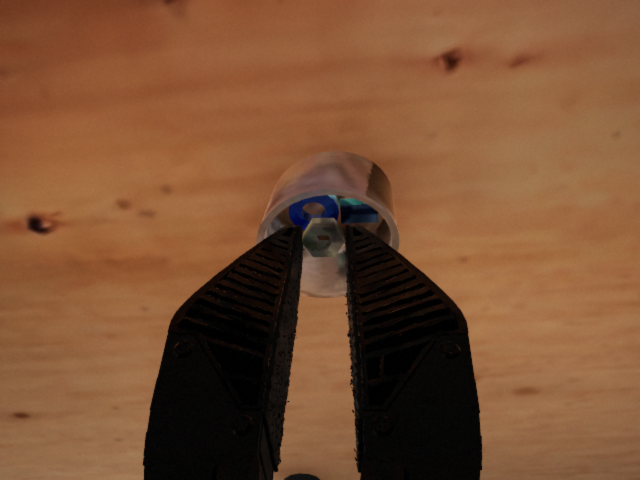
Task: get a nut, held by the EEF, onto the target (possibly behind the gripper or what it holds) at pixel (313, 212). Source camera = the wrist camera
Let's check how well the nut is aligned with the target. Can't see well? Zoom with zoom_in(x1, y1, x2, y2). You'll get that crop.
zoom_in(270, 170, 390, 290)
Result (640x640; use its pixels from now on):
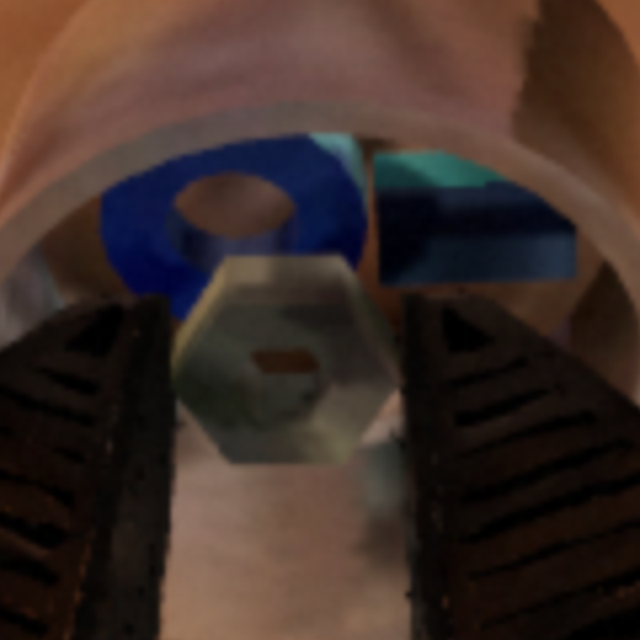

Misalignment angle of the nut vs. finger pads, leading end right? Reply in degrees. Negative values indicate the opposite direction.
0

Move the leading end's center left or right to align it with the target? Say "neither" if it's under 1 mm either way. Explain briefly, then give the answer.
Leading end at (286, 336), target at (233, 227)
Gap along the axis ≈ 7.0 mm
Pushed straight on, it lands at (287, 261)
Its miss has a component of 54.8 px right
Scale that way ≈ 16.82 px/mm
Offset = 54.8 / 16.82 = 3.3 mm
Answer: Left

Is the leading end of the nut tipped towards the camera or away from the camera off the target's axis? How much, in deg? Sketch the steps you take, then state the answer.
If it were straight, the nut would be seen about 40° from end-on
It's seen about 35° from end-on
Its rear end leans 40 - 35 = 5° towards the camera, so its leading end points away from the camera
Answer: 5 degrees away

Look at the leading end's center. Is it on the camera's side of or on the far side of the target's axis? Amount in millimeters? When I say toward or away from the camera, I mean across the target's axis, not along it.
2.4 mm to the far side
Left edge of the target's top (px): (98, 224)
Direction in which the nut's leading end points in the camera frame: [0.04, -0.58, 0.81]
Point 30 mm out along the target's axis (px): (221, 582)
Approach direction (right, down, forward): [0.01, -0.65, 0.76]
